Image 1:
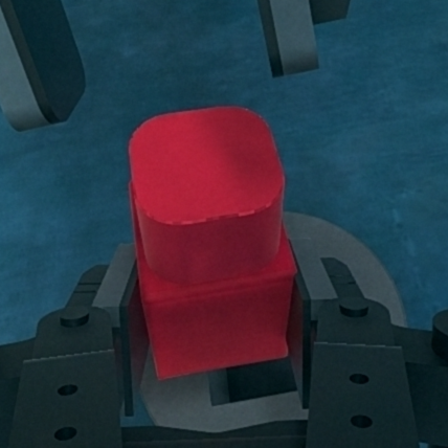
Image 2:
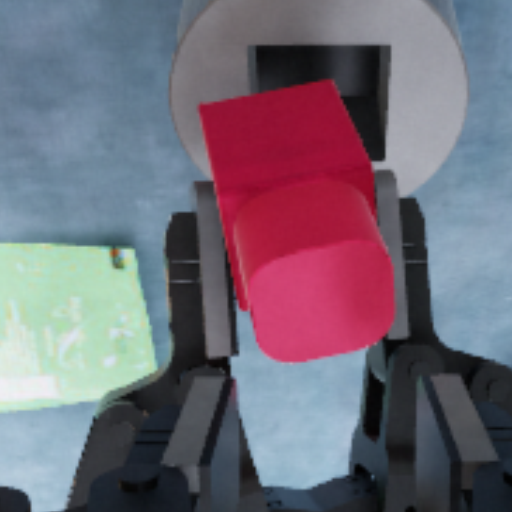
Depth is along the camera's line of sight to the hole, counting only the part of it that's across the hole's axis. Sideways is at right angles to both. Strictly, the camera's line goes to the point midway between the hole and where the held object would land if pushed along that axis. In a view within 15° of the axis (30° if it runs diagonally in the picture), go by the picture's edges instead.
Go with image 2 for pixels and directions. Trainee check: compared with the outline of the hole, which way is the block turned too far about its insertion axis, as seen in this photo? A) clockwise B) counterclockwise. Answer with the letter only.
B
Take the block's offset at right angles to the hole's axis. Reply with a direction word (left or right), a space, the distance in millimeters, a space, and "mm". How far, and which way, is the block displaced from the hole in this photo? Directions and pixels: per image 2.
left 11 mm
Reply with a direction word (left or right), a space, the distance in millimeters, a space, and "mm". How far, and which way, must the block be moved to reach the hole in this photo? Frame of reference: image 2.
right 11 mm
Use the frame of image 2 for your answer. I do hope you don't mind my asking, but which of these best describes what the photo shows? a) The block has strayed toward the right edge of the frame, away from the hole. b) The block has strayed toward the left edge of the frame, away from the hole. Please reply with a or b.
b
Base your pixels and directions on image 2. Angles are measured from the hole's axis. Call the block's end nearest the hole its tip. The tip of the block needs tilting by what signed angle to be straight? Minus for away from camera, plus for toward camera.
+6°
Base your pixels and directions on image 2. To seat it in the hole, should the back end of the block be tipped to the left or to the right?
left
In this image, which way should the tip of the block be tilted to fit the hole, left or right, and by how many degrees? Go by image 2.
Right, 11 degrees
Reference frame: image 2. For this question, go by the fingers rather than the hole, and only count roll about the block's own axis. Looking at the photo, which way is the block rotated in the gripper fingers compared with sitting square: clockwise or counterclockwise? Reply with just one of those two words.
counterclockwise
